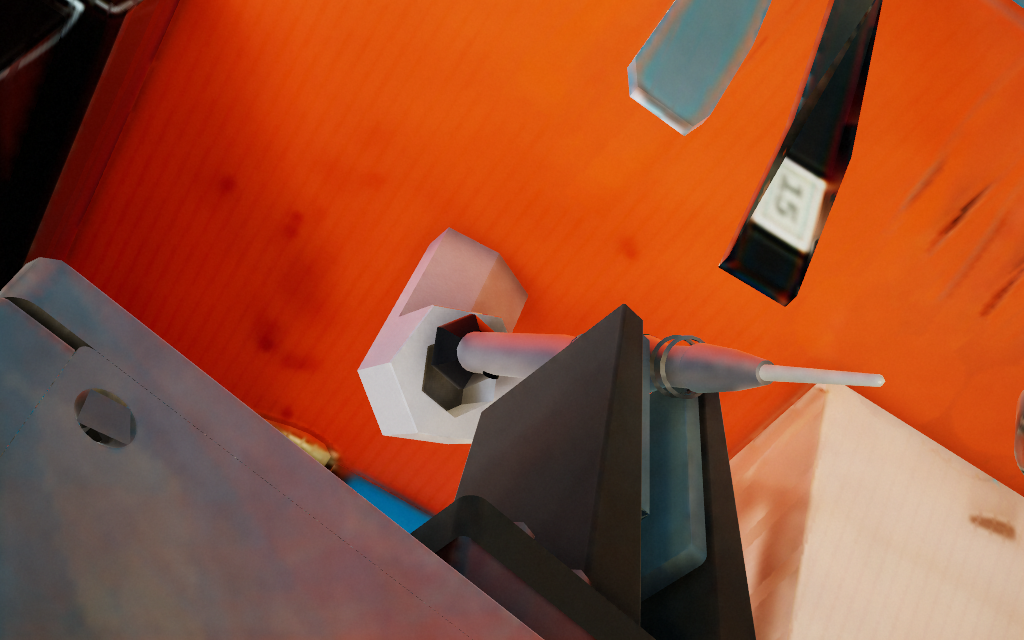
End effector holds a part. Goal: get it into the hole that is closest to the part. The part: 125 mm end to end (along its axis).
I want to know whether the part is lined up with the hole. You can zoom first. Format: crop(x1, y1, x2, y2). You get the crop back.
crop(320, 200, 570, 450)
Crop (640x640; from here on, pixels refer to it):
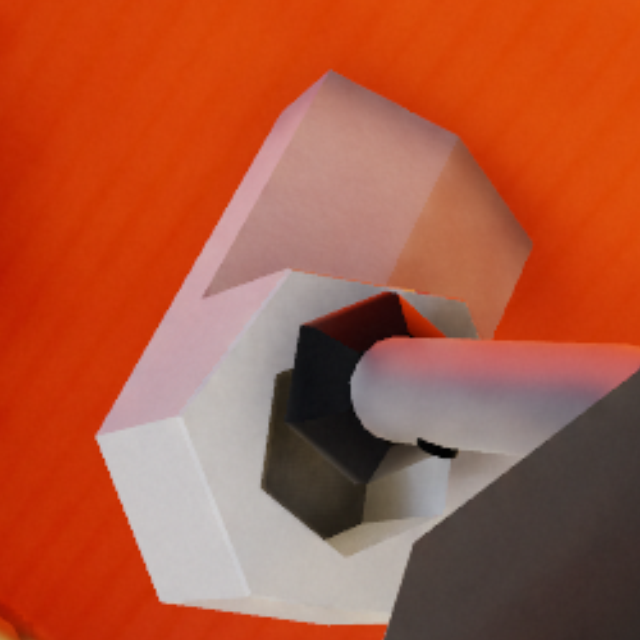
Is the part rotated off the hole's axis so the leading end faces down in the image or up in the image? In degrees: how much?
Up, 6°
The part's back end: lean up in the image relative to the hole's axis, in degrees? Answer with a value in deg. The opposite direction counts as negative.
-6
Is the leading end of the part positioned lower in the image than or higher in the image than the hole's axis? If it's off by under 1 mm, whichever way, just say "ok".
Higher
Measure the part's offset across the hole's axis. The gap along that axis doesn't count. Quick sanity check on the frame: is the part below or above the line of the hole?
Above
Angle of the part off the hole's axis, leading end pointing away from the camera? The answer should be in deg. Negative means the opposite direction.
-1
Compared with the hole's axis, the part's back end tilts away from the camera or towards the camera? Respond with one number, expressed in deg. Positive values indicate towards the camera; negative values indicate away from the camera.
-1
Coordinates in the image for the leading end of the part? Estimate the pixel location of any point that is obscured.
[366, 387]
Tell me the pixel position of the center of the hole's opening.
[360, 445]
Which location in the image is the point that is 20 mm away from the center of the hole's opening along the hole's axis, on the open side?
[450, 428]
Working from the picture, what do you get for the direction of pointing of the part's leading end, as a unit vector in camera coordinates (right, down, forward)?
[-0.41, 0.00, 0.91]
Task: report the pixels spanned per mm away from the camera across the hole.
11.7
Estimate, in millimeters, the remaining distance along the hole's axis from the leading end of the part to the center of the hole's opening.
2.5 mm
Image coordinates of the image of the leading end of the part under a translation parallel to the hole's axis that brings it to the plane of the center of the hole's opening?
[355, 389]
